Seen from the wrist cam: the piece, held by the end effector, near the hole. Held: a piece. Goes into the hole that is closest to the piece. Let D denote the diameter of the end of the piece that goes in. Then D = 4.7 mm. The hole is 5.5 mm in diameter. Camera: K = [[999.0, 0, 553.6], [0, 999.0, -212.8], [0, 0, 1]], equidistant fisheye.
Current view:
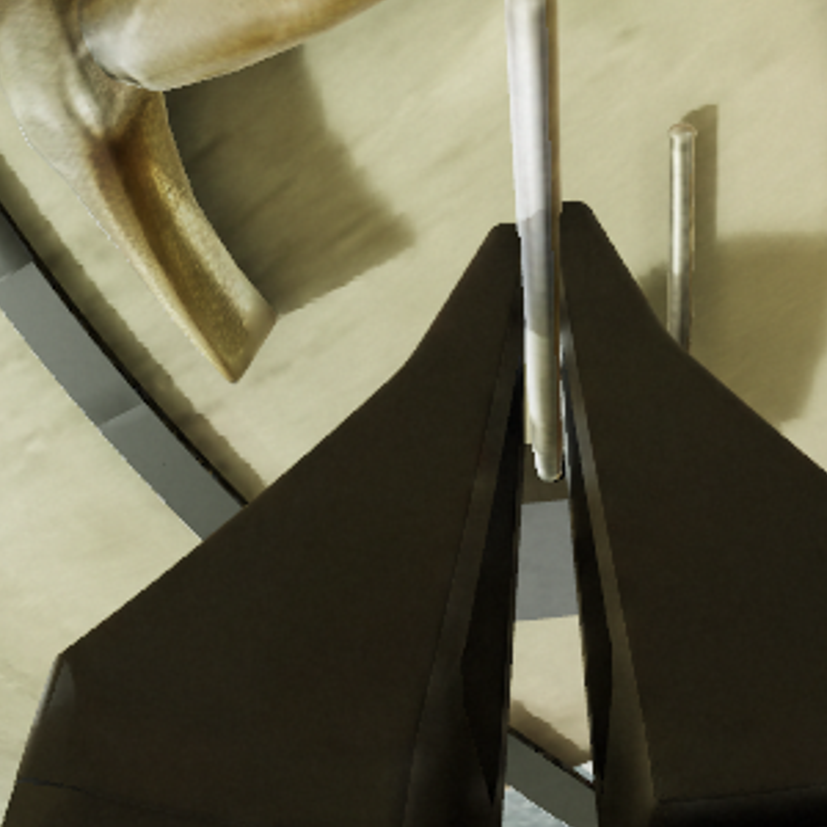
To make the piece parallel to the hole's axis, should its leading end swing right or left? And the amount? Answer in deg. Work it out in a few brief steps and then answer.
Leading end at (549, 471)
50 mm back along its center line: (541, 283)
If it were straight, that would be at (543, 210)
The difference has a component of 3.3 px left
At about 8.44 px/mm, that's 3.3 / 8.44 = 0.4 mm
Its tail end leans asin(0.4 / 50) = 0° that way
So: 0°

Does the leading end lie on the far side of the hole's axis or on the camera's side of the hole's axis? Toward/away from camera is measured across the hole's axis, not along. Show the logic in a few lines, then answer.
Leading end at (549, 471), hole at (551, 470)
Gap along the axis ≈ 10.6 mm
Pushed straight in, it lands at (550, 512)
Its miss has a component of 42.6 px towards the camera
Scale that way ≈ 4.45 px/mm
Offset = 42.6 / 4.45 = 9.6 mm
So: camera's side

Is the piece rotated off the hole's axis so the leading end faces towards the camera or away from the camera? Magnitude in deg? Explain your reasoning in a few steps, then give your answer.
If it were straight, the piece would be seen about 41° from end-on
It's seen about 26° from end-on
Its tail end leans 41 - 26 = 15° towards the camera, so its leading end points away from the camera
So: 15° away

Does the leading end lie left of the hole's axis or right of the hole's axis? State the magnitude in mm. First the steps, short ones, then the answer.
Leading end at (549, 471), hole at (551, 470)
Gap along the axis ≈ 10.6 mm
Pushed straight in, it lands at (550, 512)
Its miss has a component of 1.6 px left
Scale that way ≈ 6.32 px/mm
Offset = 1.6 / 6.32 = 0.3 mm
So: 0.3 mm left

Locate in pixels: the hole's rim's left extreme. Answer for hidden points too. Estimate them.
(534, 470)

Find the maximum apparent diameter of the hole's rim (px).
34

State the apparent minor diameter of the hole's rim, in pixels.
23

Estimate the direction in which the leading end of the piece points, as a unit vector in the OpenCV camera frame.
[0.02, 0.91, 0.42]

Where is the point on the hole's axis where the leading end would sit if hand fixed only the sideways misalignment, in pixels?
(550, 428)
